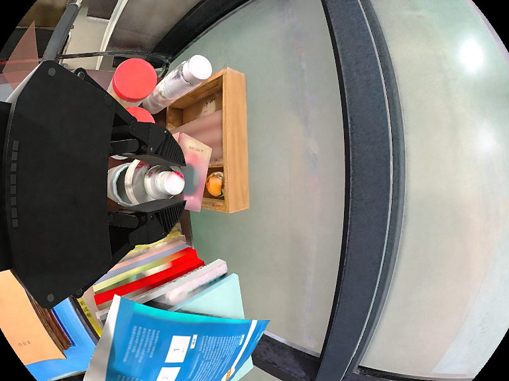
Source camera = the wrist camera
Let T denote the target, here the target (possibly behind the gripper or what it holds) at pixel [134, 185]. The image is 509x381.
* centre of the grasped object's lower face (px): (151, 182)
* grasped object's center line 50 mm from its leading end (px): (172, 182)
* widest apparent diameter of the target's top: 43 px
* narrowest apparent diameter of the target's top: 39 px
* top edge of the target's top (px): (136, 164)
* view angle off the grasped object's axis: 22 deg
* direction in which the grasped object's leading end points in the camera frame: [-0.78, -0.04, 0.62]
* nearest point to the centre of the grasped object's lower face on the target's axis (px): (146, 186)
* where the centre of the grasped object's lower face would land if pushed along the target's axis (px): (138, 182)
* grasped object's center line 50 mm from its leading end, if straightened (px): (170, 183)
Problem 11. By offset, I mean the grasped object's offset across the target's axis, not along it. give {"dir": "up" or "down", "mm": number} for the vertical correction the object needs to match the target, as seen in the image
{"dir": "down", "mm": 4.6}
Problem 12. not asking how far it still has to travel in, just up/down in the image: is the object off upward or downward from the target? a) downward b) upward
b
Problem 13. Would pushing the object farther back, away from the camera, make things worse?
Yes
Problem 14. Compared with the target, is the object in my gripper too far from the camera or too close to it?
It's too far from the camera.
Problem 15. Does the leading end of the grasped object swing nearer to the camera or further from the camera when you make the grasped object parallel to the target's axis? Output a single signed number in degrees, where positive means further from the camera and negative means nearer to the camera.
+2
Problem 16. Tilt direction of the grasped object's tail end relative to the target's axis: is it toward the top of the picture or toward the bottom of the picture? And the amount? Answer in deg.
0 deg
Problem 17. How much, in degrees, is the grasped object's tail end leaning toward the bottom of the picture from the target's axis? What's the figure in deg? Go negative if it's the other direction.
0
